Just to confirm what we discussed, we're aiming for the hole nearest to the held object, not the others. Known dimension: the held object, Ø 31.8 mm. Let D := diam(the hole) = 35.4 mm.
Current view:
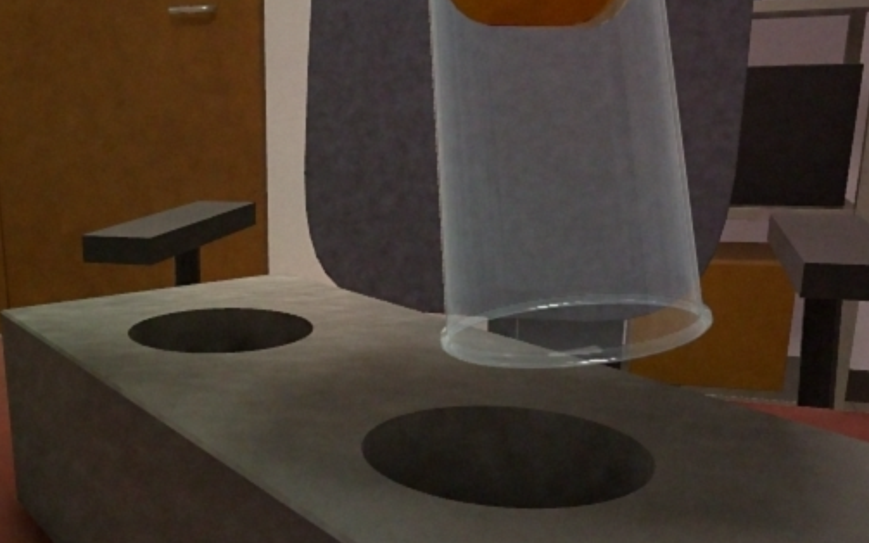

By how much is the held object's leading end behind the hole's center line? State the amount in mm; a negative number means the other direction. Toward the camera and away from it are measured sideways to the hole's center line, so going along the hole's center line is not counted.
5
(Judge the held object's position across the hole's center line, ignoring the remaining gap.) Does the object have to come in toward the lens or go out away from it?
in
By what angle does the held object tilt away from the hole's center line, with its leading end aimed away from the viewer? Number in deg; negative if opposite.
0.0
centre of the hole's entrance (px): (503, 450)
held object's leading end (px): (570, 333)
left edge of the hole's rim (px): (363, 438)
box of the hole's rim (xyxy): [361, 405, 655, 508]
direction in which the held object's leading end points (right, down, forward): [0.16, 0.96, 0.23]
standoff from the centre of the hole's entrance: 14 mm
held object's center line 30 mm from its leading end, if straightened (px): (587, 82)
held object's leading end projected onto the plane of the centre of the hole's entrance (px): (563, 442)
